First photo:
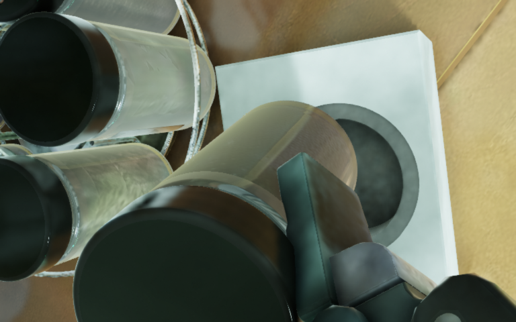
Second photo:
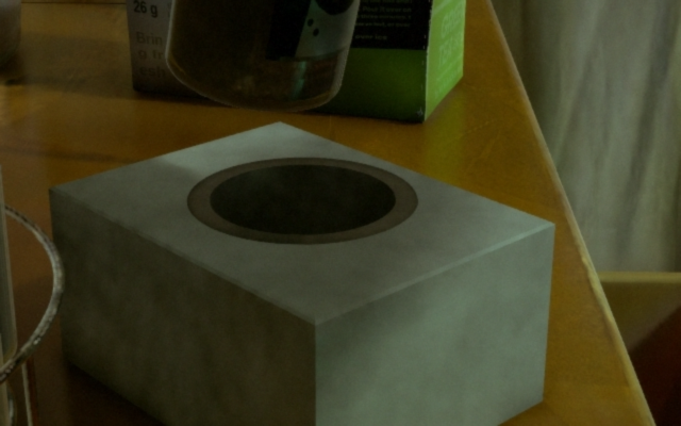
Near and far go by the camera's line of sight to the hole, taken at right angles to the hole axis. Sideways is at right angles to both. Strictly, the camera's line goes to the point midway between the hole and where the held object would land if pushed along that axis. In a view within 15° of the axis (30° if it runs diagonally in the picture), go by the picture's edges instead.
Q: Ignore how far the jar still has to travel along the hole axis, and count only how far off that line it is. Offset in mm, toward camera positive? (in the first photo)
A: -3.3 mm
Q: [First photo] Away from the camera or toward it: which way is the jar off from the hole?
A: away
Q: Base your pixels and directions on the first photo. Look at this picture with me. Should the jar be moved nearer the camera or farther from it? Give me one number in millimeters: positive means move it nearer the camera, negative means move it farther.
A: +3.3 mm
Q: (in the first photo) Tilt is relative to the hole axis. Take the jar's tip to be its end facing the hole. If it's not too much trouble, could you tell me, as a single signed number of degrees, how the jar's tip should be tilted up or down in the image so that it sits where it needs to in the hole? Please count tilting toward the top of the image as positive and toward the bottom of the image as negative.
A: -13°
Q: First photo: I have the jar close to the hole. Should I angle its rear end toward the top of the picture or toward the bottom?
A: Top
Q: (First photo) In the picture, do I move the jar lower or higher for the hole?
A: Move it lower in the picture.
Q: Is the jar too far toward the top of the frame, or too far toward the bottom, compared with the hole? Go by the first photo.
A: Too far toward the top
